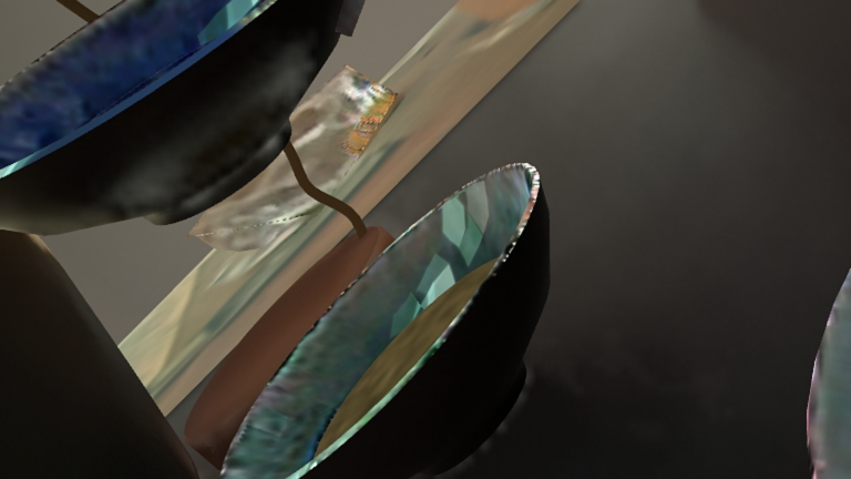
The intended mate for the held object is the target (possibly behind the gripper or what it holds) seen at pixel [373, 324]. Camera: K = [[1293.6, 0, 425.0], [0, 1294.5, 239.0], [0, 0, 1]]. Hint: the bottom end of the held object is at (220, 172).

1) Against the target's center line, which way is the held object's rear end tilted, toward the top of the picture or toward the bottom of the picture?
up
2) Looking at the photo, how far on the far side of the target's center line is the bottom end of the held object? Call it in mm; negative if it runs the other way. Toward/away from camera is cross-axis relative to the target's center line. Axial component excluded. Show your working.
Leading end at (220, 172), target at (373, 324)
Gap along the axis ≈ 41.4 mm
Pushed straight in, it lands at (392, 332)
Its miss has a component of 19.3 px nearer to the camera
Scale that way ≈ 1.28 px/mm
Offset = 19.3 / 1.28 = 15.1 mm
So: -15.1
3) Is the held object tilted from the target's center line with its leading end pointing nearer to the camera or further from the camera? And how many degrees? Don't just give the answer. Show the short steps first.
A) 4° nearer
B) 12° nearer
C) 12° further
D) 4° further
If it were straight, the held object would be seen about 86° from end-on
It's seen about 74° from end-on
Its rear end leans 86 - 74 = 12° nearer to the camera, so its leading end points further from the camera
So: C
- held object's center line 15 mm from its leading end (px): (170, 100)
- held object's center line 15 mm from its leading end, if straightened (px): (154, 111)
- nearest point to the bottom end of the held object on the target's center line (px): (211, 174)
